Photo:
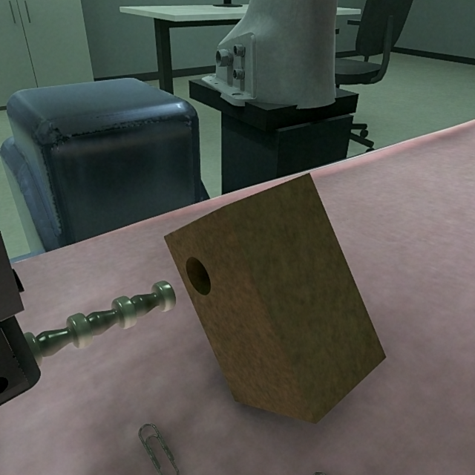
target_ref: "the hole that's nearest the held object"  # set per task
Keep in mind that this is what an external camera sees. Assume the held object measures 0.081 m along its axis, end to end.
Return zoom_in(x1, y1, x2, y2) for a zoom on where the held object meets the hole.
zoom_in(40, 200, 250, 410)
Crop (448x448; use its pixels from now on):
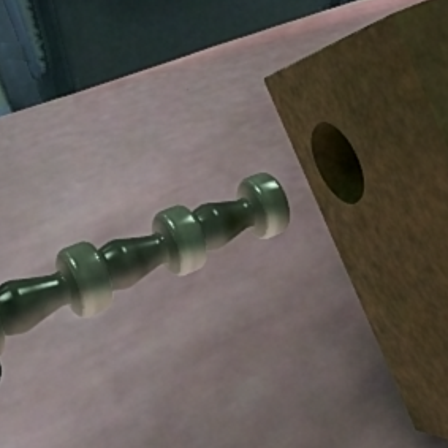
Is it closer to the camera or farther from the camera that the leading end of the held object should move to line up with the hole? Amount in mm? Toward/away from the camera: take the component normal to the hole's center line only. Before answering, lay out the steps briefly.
Leading end at (275, 200), hole at (336, 163)
Gap along the axis ≈ 15.7 mm
Pushed straight in, it lands at (344, 166)
Its miss has a component of 5.4 px closer to the camera
Scale that way ≈ 2.36 px/mm
Offset = 5.4 / 2.36 = 2.3 mm
Final answer: 2.3 mm farther
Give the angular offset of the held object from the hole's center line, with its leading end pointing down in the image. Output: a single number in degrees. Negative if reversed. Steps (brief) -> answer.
Leading end at (275, 200)
30 mm back along its center line: (116, 264)
If it were straight, that would be at (119, 278)
The difference has a component of 13.9 px up in the image
At about 6.18 px/mm, that's 13.9 / 6.18 = 2.2 mm
Its tail end leans asin(2.2 / 30) = 4° that way, so its leading end points down in the image
Final answer: 4
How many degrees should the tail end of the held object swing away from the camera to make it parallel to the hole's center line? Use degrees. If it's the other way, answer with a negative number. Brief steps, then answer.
Leading end at (275, 200)
30 mm back along its center line: (116, 264)
If it were straight, that would be at (119, 278)
The difference has a component of 2.3 px closer to the camera
At about 1.35 px/mm, that's 2.3 / 1.35 = 1.7 mm
Its tail end leans asin(1.7 / 30) = 3° that way, so its leading end points farther from the camera
Final answer: 3
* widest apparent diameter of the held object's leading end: 64 px
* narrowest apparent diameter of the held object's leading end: 28 px
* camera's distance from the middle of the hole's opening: 16.8 cm
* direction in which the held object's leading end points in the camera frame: [0.75, -0.26, 0.60]
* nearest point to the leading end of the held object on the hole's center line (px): (268, 197)
